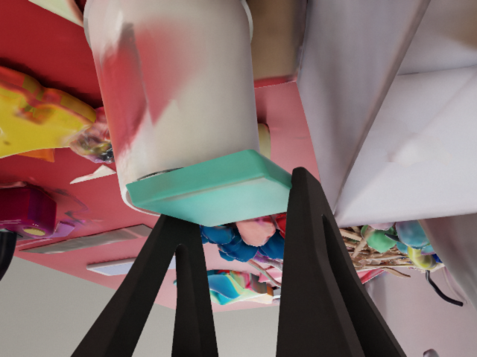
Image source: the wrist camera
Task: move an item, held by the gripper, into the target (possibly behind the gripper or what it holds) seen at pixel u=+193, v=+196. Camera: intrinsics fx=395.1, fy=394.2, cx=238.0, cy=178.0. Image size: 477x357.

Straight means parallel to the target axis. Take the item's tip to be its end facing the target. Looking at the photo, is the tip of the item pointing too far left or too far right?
It's pointing too far right.
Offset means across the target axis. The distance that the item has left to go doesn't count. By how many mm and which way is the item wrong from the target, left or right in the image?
9 mm right
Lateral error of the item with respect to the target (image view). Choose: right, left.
Right
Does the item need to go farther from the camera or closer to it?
Farther from the camera, by 20 mm.
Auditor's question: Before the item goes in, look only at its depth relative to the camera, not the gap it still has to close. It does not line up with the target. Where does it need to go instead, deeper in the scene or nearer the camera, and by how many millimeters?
Deeper in the scene, 20 mm
